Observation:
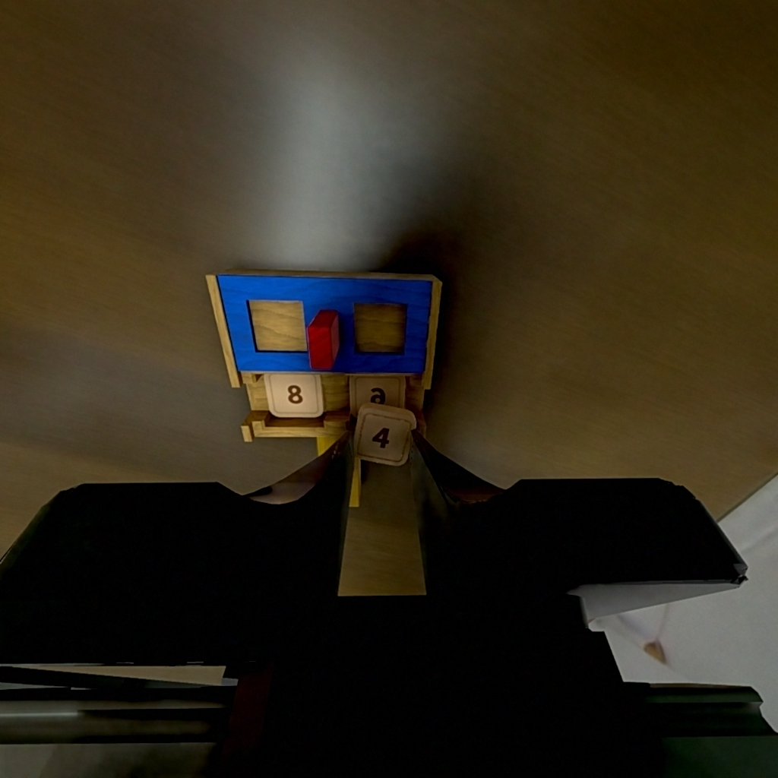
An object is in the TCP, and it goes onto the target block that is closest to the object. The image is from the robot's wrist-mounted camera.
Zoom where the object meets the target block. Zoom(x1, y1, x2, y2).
zoom(320, 350, 460, 490)
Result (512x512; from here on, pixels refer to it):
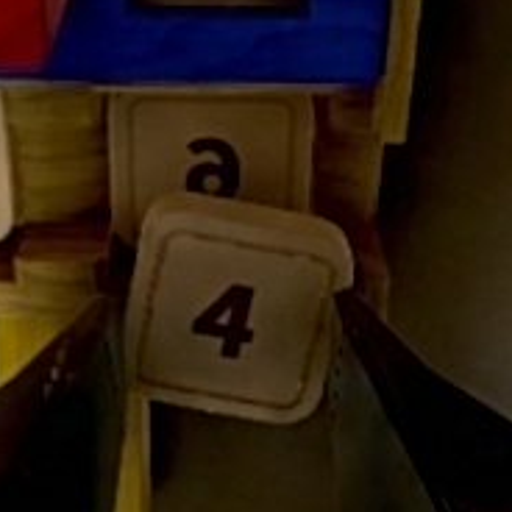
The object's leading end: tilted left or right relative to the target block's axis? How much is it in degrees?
1° right
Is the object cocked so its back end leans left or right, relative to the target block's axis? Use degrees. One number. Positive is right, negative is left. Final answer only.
-1
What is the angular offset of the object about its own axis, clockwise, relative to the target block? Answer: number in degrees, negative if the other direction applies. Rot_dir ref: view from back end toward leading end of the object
11
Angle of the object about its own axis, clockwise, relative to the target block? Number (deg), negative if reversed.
11
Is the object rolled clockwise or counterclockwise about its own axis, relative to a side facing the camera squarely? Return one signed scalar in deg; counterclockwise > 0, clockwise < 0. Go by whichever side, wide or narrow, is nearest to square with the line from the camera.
-12
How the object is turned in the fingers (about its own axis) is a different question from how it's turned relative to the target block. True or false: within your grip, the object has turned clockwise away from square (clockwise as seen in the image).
True
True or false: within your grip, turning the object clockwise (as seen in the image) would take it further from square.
True
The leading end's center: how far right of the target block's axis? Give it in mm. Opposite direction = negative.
2.6
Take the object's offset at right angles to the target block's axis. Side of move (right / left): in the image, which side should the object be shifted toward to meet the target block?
Left
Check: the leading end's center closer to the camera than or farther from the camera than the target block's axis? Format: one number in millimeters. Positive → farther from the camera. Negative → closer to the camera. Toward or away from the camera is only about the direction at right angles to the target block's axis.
14.1
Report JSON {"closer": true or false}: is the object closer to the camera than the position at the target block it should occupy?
{"closer": false}
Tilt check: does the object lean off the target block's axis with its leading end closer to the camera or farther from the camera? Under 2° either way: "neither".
Farther
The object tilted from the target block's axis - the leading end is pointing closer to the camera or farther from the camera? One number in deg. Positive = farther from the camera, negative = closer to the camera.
10
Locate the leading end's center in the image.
x=233, y=296
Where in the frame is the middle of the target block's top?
x=211, y=171
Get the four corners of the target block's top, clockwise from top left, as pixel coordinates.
x=105, y=77, x=318, y=80, x=307, y=256, x=112, y=255
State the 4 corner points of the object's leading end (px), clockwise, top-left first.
x=152, y=182, x=357, y=223, x=308, y=402, x=114, y=366
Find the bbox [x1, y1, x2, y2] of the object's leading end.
[114, 182, 357, 402]
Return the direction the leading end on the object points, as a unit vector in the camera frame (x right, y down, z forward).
[-0.02, -0.31, 0.95]
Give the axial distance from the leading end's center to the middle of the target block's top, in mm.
10.1
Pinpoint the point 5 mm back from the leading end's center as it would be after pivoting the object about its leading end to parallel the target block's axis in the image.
x=234, y=318
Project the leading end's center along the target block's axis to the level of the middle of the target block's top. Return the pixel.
x=231, y=255
